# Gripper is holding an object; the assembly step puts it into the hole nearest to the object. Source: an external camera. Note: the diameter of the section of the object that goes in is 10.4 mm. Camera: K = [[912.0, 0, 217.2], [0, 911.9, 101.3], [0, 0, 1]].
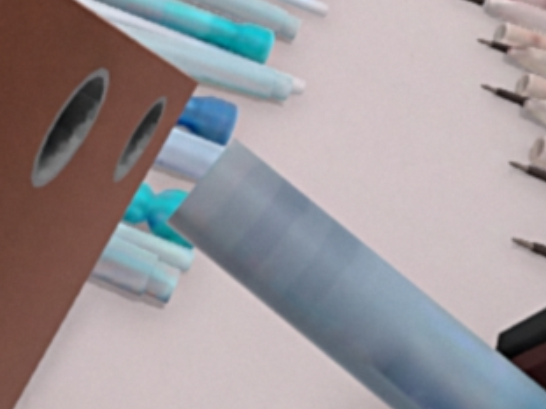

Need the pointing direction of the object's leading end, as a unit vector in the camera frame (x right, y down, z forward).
[-0.77, -0.63, 0.04]

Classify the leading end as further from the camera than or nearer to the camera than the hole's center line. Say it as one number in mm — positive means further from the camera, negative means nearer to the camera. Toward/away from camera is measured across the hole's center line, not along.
-1.6

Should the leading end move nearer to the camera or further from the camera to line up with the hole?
Further

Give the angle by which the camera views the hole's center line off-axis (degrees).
74.9

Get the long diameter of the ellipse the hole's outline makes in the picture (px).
118

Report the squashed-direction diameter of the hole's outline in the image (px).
31

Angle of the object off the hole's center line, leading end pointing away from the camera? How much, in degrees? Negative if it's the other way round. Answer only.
-6.7

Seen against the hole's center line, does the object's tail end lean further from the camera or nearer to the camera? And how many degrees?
6.7 degrees further

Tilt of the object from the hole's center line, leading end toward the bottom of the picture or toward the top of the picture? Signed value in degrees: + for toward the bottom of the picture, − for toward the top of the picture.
-9.0

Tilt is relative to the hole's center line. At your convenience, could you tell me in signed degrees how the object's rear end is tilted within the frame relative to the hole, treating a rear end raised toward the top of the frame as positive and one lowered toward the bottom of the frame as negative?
-9.0°

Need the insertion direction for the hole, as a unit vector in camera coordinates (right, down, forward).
[-0.86, -0.49, 0.14]

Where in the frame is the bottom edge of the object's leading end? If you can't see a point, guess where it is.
(165, 222)

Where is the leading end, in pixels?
(200, 179)

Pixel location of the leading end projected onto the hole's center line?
(191, 198)

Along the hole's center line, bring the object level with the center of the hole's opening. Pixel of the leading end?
(78, 108)

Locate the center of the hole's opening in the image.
(71, 127)
